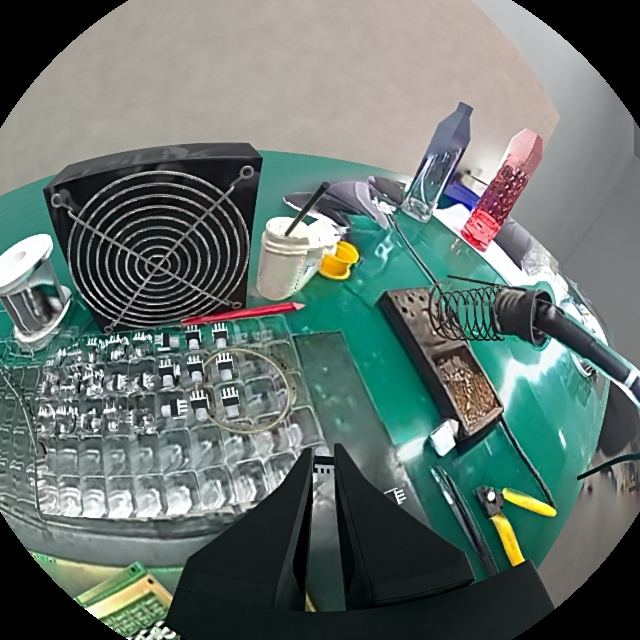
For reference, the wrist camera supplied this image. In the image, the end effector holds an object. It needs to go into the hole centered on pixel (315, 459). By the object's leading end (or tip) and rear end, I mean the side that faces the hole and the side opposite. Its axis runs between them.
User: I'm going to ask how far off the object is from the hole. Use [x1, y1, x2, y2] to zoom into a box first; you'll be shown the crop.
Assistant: [240, 390, 370, 520]
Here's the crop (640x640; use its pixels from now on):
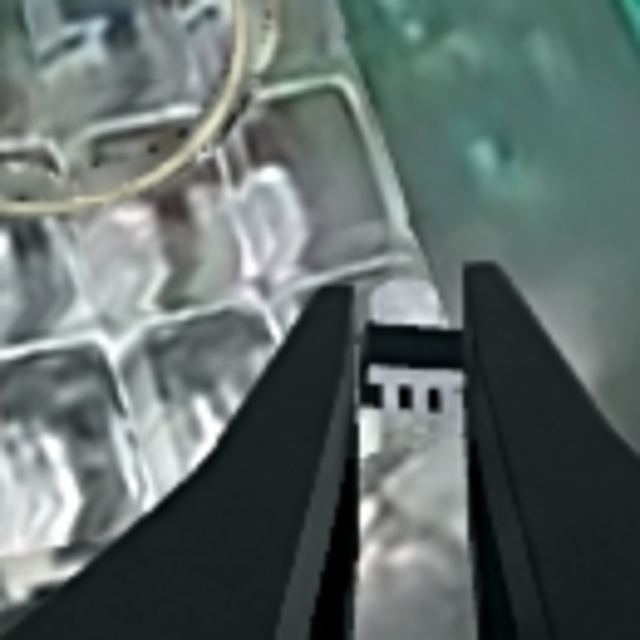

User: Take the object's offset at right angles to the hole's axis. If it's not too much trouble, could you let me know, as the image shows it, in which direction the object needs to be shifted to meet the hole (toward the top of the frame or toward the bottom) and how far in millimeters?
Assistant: Toward the top of the frame, 8.9 mm

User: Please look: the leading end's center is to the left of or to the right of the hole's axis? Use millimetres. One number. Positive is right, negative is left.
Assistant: -3.8

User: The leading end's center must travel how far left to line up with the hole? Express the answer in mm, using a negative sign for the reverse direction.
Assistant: -3.8

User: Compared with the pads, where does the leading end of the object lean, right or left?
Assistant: Left

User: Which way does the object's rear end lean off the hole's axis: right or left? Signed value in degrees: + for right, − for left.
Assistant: -1.4

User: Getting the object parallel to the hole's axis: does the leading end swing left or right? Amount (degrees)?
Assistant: Left, 1.4°

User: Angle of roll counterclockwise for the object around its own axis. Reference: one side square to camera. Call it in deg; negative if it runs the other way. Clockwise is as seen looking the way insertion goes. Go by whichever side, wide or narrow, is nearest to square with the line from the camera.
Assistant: 27.6

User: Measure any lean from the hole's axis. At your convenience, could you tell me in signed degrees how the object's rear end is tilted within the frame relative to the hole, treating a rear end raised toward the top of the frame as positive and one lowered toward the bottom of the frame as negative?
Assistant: +16.0°
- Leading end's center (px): x=395, y=388
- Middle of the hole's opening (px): x=369, y=344
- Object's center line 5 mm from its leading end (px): x=407, y=367
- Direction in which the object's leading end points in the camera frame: [-0.22, 0.82, 0.53]
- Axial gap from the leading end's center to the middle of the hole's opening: 26.3 mm
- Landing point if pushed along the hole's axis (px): x=336, y=415
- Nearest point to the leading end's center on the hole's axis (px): x=433, y=302
